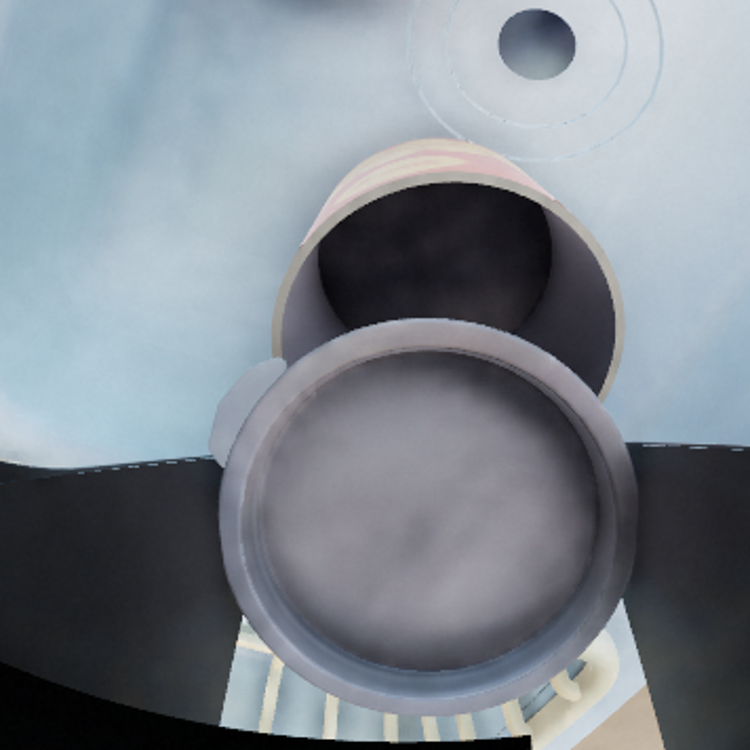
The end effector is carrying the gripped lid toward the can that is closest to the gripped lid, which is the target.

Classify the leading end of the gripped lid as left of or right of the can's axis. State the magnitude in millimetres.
left, 6 mm
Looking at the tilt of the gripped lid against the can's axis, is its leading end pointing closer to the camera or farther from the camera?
farther
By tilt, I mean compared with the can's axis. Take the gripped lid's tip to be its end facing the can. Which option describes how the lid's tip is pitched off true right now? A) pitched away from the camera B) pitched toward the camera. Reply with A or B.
A
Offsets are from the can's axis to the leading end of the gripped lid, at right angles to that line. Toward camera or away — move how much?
20 mm toward the camera.
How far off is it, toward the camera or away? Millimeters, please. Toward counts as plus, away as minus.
-20 mm
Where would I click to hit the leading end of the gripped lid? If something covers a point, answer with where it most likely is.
(428, 523)
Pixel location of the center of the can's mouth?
(450, 348)
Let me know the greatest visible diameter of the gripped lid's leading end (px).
346 px
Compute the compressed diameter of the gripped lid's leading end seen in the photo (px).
325 px
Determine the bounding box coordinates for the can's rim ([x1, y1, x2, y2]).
[281, 182, 615, 480]
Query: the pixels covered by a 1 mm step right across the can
5.8
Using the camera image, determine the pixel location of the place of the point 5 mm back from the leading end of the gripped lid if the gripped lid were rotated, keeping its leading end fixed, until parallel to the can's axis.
(430, 544)
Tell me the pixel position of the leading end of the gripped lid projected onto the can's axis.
(460, 415)
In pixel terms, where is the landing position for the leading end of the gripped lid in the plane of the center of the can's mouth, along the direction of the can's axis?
(423, 446)
